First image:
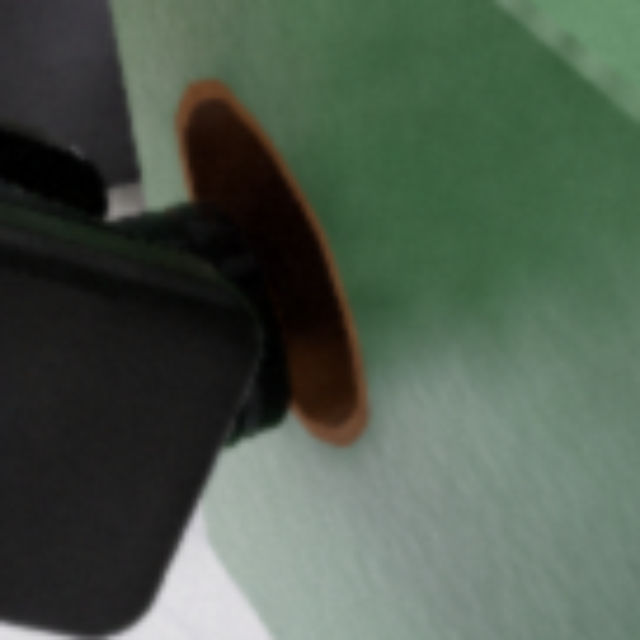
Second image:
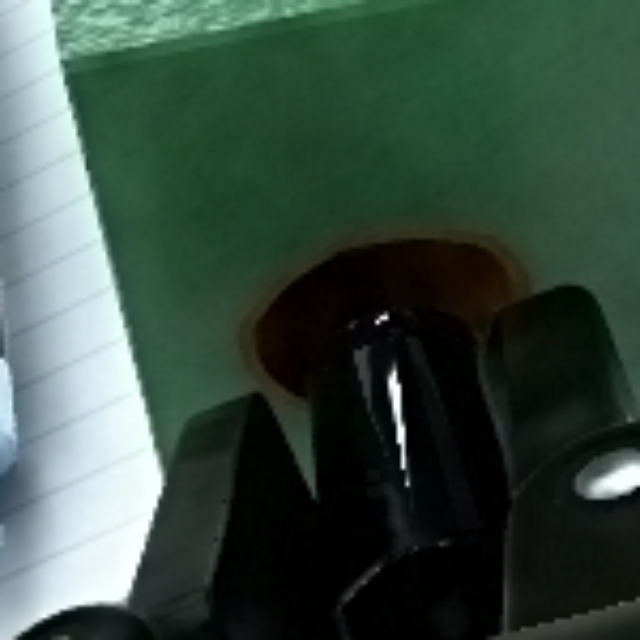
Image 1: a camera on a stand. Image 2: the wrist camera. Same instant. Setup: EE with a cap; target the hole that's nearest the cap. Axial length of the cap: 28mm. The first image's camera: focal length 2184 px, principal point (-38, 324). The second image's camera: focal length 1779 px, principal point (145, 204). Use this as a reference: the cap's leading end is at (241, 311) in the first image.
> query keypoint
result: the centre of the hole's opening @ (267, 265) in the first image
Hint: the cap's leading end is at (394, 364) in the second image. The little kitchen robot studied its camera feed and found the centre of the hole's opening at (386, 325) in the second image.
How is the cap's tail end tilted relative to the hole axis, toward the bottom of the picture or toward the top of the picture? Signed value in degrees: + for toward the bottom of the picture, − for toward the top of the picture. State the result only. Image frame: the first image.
-4
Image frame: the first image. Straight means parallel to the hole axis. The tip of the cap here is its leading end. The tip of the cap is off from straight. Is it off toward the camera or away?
away
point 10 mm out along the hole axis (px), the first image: (119, 327)
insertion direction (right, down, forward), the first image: [0.91, -0.38, 0.15]
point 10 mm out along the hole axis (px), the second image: (415, 427)
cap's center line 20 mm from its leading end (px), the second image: (446, 573)
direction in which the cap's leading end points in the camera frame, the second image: [-0.09, -0.71, 0.70]
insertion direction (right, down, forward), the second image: [-0.13, -0.75, 0.65]
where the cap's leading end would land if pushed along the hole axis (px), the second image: (388, 344)
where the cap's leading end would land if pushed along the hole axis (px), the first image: (272, 298)
